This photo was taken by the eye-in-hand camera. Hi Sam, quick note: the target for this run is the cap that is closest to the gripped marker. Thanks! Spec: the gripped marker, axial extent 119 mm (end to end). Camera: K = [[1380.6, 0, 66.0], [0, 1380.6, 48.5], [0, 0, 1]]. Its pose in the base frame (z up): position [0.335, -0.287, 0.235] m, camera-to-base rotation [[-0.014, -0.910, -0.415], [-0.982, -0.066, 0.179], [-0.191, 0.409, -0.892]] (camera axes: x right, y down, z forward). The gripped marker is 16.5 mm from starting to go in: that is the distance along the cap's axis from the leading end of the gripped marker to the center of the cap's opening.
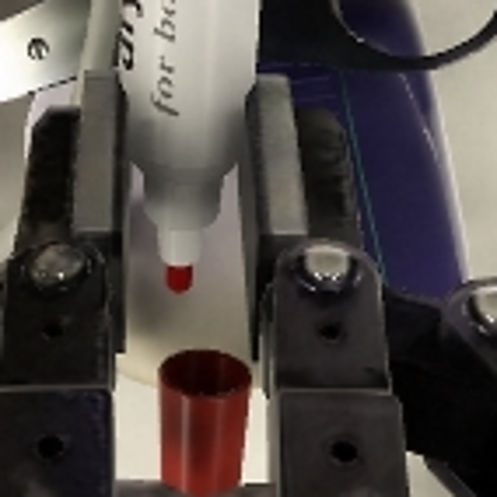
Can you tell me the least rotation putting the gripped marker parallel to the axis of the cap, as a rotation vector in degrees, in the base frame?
[0, 7, 1]
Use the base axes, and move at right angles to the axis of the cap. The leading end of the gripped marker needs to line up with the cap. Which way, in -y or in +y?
-y
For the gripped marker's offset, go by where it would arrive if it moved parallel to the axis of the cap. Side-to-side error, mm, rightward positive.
-5 mm
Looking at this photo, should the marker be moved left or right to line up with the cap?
It should be moved right.
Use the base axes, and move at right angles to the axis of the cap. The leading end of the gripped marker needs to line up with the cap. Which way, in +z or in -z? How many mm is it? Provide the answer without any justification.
-z, 4 mm
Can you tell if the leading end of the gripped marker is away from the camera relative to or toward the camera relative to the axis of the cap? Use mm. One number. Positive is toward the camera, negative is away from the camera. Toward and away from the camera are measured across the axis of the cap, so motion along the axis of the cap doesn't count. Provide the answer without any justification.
4
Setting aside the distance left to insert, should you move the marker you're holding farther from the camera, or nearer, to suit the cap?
Farther
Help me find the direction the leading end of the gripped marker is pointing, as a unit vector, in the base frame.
[-1.00, 0.02, -0.02]
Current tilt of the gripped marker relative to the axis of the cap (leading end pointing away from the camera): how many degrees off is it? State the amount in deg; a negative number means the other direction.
7
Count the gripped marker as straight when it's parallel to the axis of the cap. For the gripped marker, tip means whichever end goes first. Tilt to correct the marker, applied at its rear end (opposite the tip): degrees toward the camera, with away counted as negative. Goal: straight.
-7°
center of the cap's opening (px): (205,372)
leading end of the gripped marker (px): (178,289)
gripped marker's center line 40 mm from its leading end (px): (188,53)
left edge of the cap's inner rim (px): (165,369)
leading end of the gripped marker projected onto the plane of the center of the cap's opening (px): (175,383)
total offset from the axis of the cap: 6 mm
